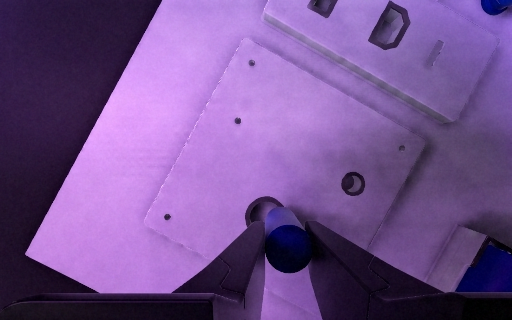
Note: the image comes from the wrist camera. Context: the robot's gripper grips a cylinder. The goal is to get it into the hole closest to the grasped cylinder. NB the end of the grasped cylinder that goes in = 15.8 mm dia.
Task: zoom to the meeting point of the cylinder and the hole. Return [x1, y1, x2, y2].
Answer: [220, 190, 330, 300]
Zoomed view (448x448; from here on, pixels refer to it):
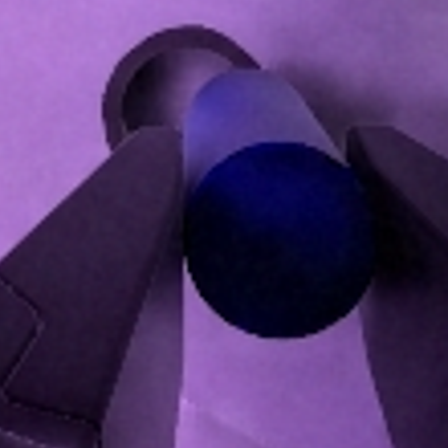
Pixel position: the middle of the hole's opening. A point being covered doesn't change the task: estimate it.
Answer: (187, 113)
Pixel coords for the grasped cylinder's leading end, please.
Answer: (247, 131)
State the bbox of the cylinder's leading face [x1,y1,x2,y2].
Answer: [183, 67, 311, 195]
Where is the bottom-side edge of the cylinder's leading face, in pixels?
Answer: (247, 196)
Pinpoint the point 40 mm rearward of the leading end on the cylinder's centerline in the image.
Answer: (270, 210)
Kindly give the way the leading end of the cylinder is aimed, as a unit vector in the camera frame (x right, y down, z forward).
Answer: [0.04, 0.05, 1.00]
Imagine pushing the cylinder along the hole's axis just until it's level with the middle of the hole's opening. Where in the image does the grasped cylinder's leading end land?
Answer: (242, 120)
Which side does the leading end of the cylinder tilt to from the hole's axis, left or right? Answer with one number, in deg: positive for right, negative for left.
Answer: +4
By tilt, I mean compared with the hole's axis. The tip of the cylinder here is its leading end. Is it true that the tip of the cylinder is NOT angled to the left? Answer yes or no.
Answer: yes
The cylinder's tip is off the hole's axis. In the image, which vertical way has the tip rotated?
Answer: Down
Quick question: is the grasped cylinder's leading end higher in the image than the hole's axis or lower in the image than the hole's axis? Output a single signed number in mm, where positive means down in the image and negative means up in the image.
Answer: +1
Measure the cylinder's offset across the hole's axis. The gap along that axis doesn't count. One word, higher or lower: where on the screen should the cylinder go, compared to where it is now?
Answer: higher
